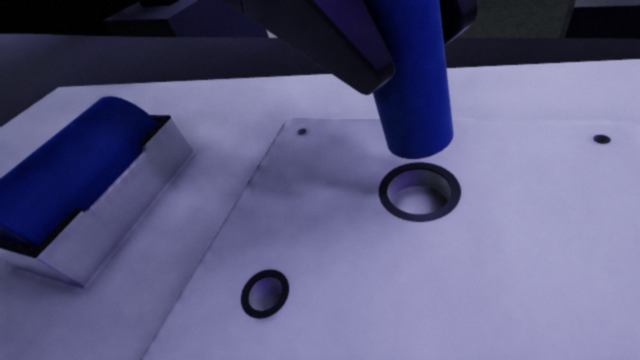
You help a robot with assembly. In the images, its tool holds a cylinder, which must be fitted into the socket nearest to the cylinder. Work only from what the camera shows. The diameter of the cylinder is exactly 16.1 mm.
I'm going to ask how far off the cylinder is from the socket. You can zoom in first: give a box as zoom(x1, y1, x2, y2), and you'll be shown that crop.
zoom(240, 0, 560, 320)
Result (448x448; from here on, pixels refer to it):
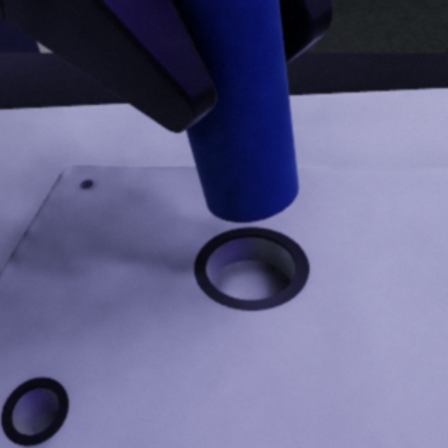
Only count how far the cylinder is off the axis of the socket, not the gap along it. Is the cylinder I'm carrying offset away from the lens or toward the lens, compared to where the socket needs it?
It's offset away from the lens.
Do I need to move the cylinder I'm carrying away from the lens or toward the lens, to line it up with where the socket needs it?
I need to move it toward the lens.
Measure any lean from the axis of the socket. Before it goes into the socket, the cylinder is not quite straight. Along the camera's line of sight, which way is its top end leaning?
Away from the camera
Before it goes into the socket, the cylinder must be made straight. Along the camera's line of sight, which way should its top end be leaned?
Toward the camera
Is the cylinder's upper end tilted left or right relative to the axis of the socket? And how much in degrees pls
left, 8°
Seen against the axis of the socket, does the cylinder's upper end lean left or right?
left
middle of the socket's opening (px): (249, 265)
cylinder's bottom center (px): (251, 194)
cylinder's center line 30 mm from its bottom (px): (218, 27)
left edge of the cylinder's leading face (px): (206, 201)
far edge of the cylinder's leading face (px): (250, 169)
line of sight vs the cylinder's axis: 53°
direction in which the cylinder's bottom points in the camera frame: [0.34, 0.70, 0.62]
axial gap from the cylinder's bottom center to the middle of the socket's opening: 0.0153 m
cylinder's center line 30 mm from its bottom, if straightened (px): (248, 24)
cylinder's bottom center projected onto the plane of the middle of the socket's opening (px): (252, 251)
